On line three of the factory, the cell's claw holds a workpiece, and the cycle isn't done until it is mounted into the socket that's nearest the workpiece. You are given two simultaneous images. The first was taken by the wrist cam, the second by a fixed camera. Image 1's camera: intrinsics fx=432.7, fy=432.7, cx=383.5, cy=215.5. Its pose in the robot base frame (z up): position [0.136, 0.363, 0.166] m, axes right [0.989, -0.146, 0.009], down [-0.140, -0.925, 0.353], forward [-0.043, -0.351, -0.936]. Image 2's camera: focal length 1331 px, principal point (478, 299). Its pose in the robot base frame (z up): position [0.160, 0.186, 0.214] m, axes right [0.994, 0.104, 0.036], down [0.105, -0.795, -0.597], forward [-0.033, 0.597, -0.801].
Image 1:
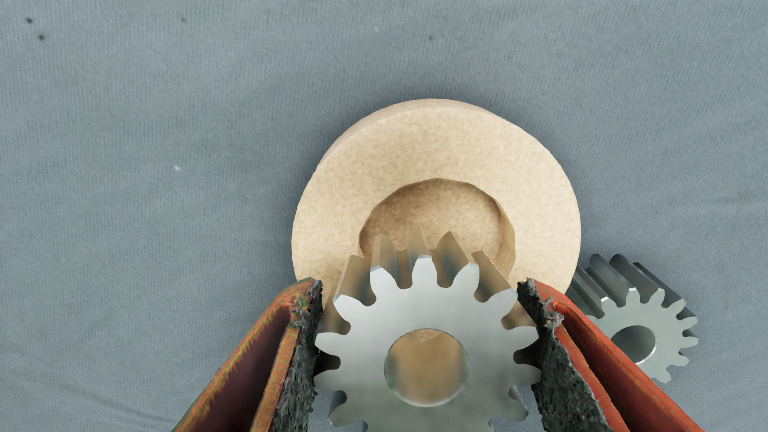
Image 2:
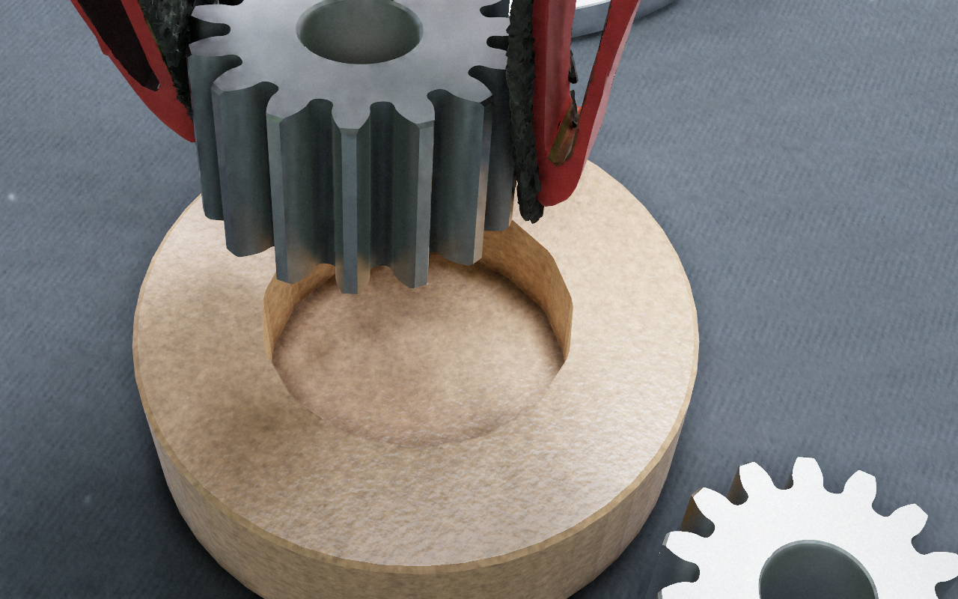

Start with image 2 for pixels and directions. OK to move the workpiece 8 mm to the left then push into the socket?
Not yet. That move goes the wrong way. Tilt the workpiece's tail end 10 deg nearer to the camera, pivoting on its leading end. Move the workpiece 8 mm to the right. Then slide it straight in.
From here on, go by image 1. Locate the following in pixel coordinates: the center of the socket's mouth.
(436, 255)
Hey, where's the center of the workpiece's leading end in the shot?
(417, 312)
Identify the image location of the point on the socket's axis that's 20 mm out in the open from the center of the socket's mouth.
(445, 289)
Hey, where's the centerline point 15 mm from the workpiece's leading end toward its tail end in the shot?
(422, 341)
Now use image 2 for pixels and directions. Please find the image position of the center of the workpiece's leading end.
(360, 189)
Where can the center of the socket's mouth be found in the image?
(418, 311)
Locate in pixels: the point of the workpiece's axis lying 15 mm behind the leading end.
(360, 97)
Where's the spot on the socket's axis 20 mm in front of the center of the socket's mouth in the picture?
(418, 227)
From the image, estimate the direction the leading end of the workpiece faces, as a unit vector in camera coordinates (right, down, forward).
[-0.06, 0.73, 0.69]
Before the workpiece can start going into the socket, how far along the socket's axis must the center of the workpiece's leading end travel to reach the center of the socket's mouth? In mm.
28 mm
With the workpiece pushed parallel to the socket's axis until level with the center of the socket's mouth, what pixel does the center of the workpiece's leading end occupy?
(367, 309)
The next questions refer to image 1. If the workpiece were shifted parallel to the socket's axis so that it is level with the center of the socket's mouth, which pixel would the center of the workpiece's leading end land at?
(410, 260)
